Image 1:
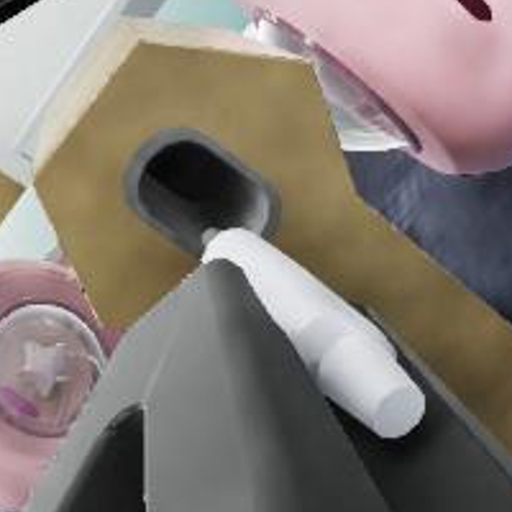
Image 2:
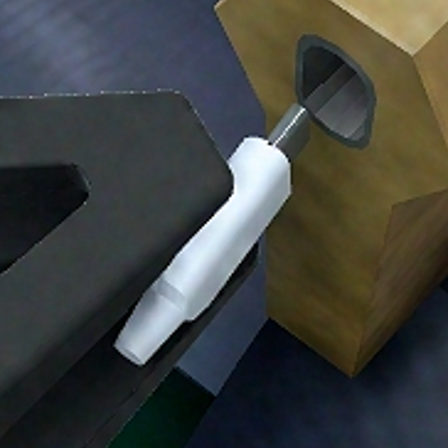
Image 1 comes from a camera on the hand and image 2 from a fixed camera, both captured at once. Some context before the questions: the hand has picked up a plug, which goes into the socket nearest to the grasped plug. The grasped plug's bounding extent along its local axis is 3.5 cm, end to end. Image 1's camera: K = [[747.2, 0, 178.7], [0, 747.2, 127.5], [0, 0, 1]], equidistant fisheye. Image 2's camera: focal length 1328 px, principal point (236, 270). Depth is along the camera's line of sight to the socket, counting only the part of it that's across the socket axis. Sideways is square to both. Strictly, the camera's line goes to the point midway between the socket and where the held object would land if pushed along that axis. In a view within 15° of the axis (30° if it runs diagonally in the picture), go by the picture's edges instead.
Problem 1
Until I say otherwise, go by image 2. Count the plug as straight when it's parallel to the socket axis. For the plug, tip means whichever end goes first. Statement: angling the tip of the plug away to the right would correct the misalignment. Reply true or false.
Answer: true
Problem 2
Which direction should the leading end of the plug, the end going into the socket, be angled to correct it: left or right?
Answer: right
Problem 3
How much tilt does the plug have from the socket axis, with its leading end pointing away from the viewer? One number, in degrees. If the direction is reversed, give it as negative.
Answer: -1.7
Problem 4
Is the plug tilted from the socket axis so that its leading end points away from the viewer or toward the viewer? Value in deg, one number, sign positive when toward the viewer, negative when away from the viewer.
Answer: 1.7
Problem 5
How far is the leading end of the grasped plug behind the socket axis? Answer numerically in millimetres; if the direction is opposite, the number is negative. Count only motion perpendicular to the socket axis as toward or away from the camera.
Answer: 5.7
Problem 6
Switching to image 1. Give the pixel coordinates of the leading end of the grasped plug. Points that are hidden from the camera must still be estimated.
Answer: (233, 252)
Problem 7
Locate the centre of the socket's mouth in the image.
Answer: (204, 200)
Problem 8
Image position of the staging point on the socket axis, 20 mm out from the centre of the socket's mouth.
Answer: (242, 272)
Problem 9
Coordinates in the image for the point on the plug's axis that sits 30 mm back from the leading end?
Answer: (368, 382)
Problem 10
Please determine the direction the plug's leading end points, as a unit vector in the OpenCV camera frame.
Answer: [-0.25, -0.15, 0.96]
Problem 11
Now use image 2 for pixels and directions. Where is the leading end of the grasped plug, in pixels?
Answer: (300, 123)
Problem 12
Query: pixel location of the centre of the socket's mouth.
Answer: (333, 93)
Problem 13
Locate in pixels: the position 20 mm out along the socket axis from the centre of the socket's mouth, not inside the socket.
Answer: (218, 209)
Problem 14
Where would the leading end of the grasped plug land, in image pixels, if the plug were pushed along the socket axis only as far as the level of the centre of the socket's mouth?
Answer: (316, 107)
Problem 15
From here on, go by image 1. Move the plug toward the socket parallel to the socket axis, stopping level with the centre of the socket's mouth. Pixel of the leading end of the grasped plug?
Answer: (228, 243)
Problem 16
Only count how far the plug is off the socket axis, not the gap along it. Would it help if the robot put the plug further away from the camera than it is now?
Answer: No
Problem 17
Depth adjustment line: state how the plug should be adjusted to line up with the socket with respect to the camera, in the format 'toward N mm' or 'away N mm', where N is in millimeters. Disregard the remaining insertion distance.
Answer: toward 5.7 mm
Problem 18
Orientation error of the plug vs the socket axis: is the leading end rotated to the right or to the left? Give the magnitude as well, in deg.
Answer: left, 7.7°
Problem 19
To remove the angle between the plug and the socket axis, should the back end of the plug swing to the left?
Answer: yes
